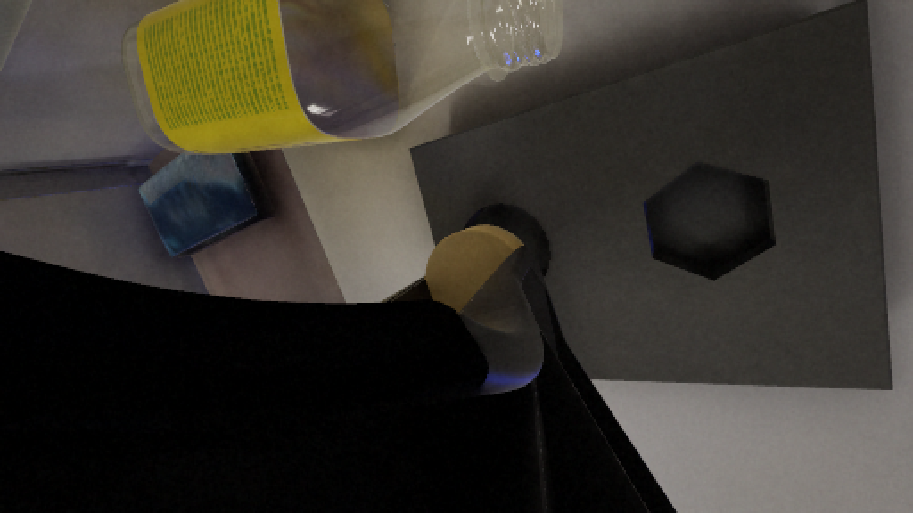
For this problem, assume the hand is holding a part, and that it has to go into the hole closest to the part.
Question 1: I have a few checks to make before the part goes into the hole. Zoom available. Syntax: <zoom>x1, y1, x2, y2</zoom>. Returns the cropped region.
<zoom>390, 170, 610, 390</zoom>
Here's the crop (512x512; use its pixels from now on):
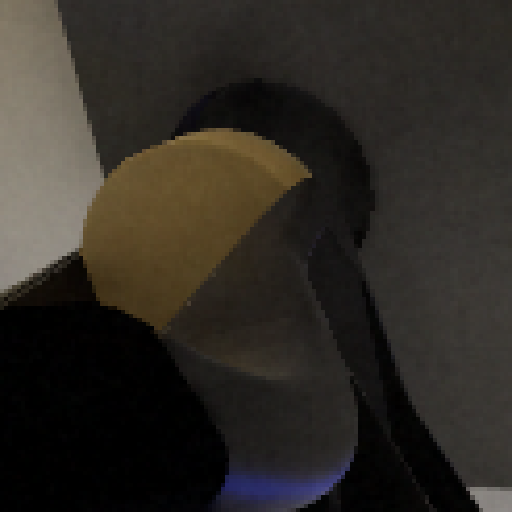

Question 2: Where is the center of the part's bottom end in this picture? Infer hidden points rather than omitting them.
x=224, y=241

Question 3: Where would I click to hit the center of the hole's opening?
x=262, y=190

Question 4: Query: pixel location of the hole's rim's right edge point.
x=372, y=207

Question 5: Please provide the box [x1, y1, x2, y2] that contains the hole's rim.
[163, 80, 373, 294]

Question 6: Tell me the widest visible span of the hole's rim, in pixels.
223 px

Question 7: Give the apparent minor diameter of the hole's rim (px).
198 px

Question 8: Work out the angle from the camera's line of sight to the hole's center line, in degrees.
27°

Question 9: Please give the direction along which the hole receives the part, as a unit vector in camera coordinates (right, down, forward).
[0.47, -0.28, 0.84]

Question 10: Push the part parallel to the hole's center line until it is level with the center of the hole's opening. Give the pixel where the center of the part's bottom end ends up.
x=257, y=216

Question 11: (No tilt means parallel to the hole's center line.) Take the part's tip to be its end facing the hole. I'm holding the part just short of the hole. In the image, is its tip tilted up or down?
Down

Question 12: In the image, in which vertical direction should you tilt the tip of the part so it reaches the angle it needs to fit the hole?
Up

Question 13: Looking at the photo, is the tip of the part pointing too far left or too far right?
It's pointing too far left.

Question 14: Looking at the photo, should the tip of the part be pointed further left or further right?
It should be pointed further right.

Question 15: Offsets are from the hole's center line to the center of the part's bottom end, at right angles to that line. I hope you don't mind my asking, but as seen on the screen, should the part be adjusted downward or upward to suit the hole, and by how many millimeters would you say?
Upward, 4.3 mm
